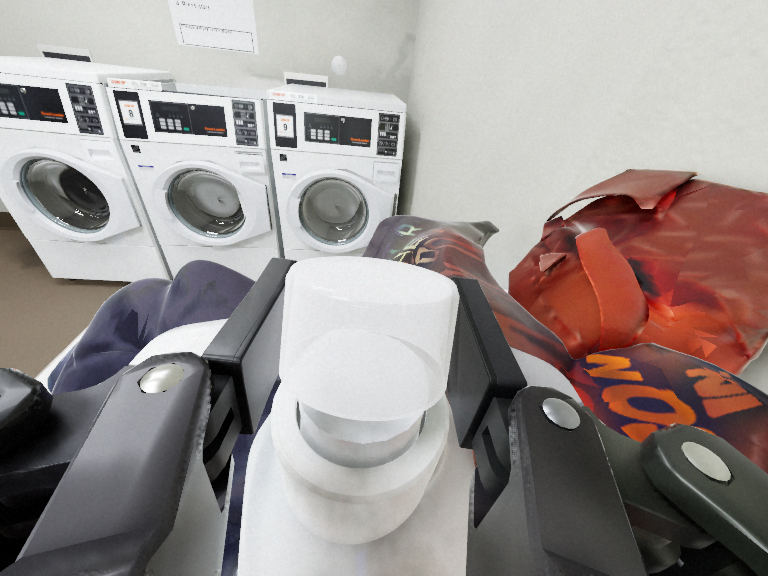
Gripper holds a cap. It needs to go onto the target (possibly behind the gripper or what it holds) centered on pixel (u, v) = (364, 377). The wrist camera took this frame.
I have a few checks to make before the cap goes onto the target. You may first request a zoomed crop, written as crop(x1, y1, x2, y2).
crop(260, 190, 590, 520)
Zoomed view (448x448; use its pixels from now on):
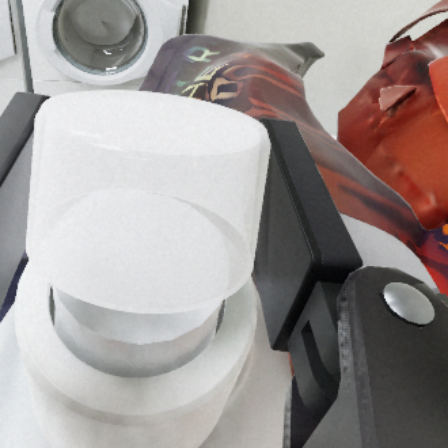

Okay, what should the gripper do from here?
Tilt the cap's top 21° toward the camera, pivoting on its bottom. Shift the cap 3.1 mm away from the camera. Then guide it straight on.
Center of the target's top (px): x=141, y=254
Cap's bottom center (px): x=143, y=236
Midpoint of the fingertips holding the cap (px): x=151, y=142
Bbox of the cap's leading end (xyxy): [25, 190, 253, 314]
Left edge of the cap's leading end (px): x=30, y=224
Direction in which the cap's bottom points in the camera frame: [-0.12, 0.96, 0.26]
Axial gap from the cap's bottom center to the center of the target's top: 10.4 mm
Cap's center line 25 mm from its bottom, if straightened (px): x=151, y=140
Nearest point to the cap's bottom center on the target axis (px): x=144, y=224
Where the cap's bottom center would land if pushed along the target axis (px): x=140, y=266
